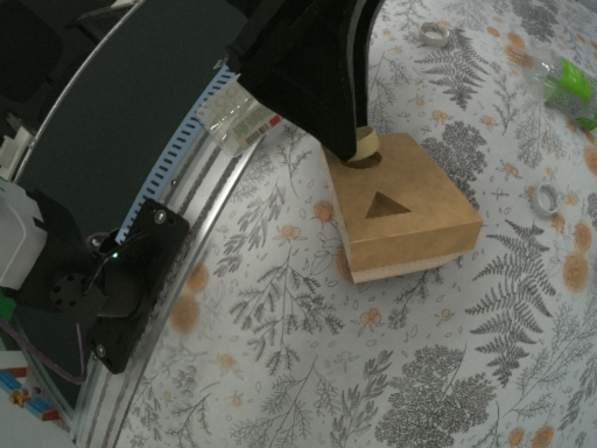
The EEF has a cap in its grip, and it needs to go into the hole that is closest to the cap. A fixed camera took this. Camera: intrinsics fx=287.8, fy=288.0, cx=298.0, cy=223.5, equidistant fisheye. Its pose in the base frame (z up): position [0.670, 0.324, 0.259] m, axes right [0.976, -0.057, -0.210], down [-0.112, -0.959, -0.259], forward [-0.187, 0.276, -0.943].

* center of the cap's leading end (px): (360, 152)
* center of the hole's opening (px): (360, 157)
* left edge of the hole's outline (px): (338, 158)
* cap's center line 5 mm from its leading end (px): (358, 145)
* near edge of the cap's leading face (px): (360, 160)
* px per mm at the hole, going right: 1.4
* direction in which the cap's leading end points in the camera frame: [0.41, 0.76, 0.50]
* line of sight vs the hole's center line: 62°
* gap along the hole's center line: 4.5 mm
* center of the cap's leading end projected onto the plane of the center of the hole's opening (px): (360, 157)
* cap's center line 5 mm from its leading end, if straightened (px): (360, 145)

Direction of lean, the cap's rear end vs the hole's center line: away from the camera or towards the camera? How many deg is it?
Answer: away, 4°

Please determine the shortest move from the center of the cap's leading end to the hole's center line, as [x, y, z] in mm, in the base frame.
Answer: [-0.3, -0.2, 0.1]

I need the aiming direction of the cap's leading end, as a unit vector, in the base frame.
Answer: [0.22, -0.62, -0.75]

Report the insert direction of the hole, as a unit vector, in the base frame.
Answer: [-0.07, -0.55, -0.83]

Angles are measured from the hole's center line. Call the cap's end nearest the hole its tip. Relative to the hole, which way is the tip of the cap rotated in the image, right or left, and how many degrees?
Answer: Right, 17 degrees

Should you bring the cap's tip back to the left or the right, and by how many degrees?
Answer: The left, 17°
